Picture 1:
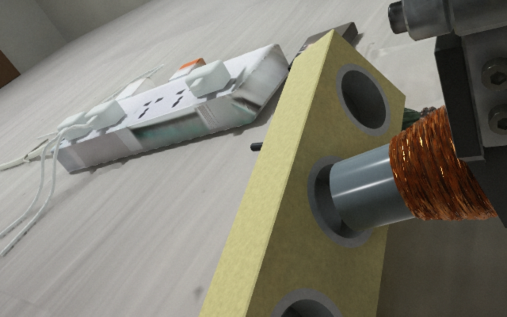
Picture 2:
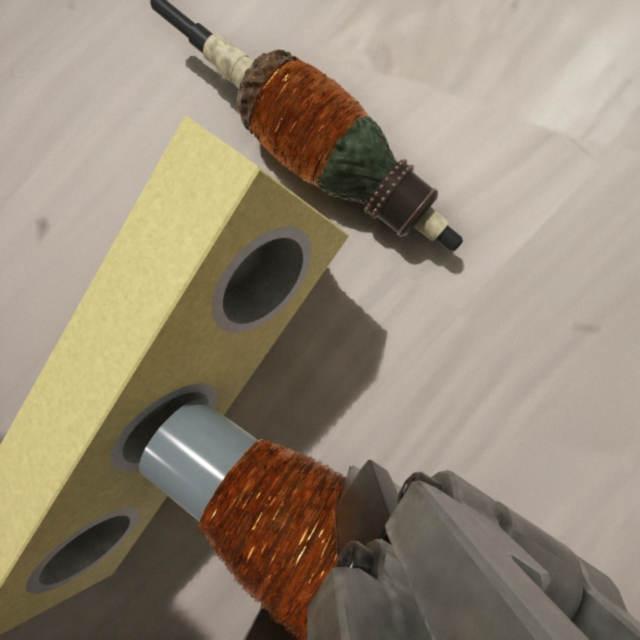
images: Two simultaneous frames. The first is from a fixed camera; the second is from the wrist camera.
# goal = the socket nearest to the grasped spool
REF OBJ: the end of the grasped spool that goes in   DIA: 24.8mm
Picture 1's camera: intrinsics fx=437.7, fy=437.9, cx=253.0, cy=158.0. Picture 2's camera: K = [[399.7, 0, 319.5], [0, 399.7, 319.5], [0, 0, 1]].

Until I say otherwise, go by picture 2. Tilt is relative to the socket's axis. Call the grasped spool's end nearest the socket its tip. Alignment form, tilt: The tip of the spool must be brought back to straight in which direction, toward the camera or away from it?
The tip must be brought back 3.8° away from the camera.
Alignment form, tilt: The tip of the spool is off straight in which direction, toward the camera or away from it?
The tip is off straight by 3.8° toward the camera.
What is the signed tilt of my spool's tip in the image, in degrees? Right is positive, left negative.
-12.2°
